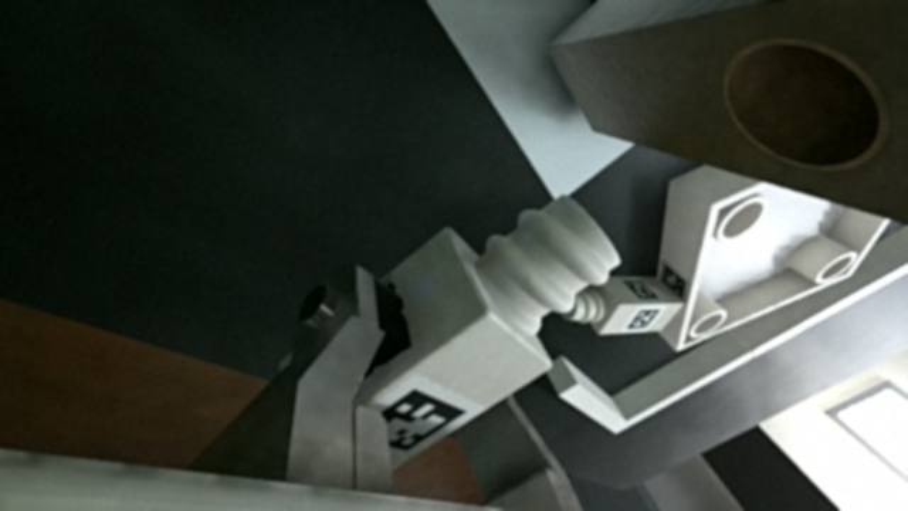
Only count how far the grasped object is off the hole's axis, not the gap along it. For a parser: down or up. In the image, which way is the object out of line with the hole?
up
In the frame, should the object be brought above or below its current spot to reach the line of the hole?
Below
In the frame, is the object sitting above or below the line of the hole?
Above
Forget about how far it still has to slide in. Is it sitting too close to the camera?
No
